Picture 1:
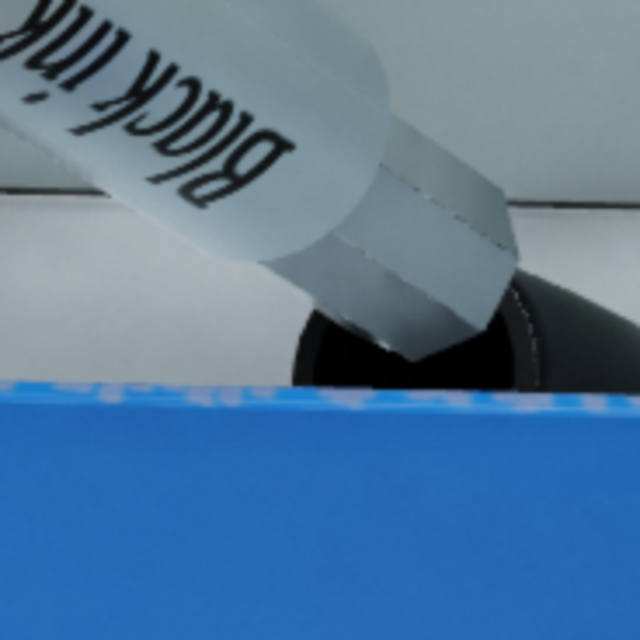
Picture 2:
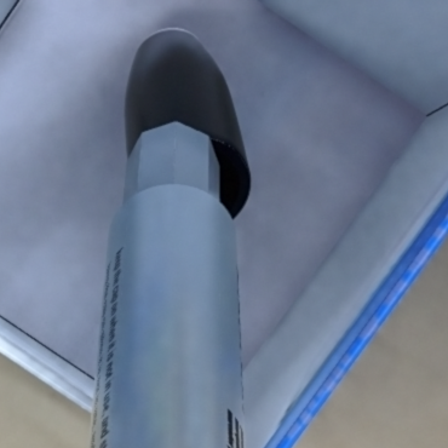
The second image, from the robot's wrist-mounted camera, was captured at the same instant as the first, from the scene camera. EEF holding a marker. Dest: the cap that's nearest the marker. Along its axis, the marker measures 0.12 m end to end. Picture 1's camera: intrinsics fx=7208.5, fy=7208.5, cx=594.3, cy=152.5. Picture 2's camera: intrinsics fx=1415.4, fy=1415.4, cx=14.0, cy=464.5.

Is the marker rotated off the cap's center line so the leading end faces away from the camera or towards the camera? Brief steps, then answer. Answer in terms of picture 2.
If it were straight, the marker would be seen about 32° from end-on
It's seen about 28° from end-on
Its rear end leans 32 - 28 = 4° towards the camera, so its leading end points away from the camera
Final answer: Away

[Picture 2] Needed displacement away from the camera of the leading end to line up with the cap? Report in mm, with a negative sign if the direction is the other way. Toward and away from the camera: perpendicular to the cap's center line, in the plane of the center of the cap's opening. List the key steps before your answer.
Picture 2: leading end at (172, 163), cap at (190, 189)
Picture 1: leading end at (428, 261), cap at (412, 375)
Let g be the gap along the axis, d the offset away from picture 2's camera, and s the offset to the right in picture 2
s ≈ -2.5 mm
In picture 2 it looks -4.9 mm out along the axis: 0.55 g + 0.84 d + 0.01 s = -4.9
In picture 1 it looks -8.8 mm across the axis (down is positive): 0.97 d + 0.26 s = -8.8
Solving: g = 4.0 mm, d = -8.4 mm
Final answer: 8.4

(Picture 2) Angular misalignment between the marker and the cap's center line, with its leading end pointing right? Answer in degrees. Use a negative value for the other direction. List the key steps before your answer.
Leading end at (172, 163)
50 mm back along its center line: (167, 320)
If it were straight, that would be at (198, 339)
The difference has a component of 27.7 px left
At about 6.65 px/mm, that's 27.7 / 6.65 = 4.2 mm
Its rear end leans asin(4.2 / 50) = 5° that way, so its leading end points right
Final answer: 5

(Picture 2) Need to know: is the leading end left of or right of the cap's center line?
Left

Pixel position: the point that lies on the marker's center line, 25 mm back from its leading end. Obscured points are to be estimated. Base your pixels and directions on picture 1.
(279, 162)

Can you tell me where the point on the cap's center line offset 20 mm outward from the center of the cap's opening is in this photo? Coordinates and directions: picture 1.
(296, 331)

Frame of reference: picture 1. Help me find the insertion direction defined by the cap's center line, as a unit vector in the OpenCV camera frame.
[0.42, 0.20, 0.88]

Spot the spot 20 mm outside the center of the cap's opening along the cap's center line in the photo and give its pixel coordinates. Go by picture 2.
(201, 252)

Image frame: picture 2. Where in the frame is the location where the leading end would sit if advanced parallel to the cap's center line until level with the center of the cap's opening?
(171, 152)

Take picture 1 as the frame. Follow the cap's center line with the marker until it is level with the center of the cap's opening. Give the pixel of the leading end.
(450, 270)

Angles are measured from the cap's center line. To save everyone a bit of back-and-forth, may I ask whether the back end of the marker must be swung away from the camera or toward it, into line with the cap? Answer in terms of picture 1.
Toward

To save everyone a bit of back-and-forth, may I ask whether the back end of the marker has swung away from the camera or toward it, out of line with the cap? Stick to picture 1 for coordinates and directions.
Away
